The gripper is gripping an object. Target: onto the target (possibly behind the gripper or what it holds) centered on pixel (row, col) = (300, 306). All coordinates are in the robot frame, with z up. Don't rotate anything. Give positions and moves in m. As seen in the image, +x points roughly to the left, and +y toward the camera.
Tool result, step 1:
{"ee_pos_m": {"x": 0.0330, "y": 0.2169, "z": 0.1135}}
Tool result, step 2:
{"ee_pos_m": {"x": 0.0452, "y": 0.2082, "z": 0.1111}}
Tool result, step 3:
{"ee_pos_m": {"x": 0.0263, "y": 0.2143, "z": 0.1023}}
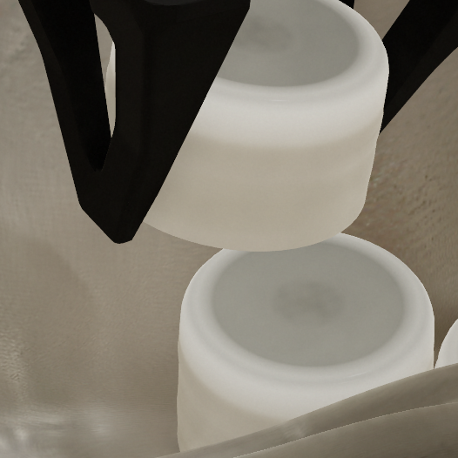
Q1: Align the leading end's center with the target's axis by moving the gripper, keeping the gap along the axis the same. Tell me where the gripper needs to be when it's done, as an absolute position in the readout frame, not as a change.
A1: {"x": 0.0105, "y": 0.2132, "z": 0.1023}
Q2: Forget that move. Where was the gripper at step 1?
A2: {"x": 0.0330, "y": 0.2169, "z": 0.1135}
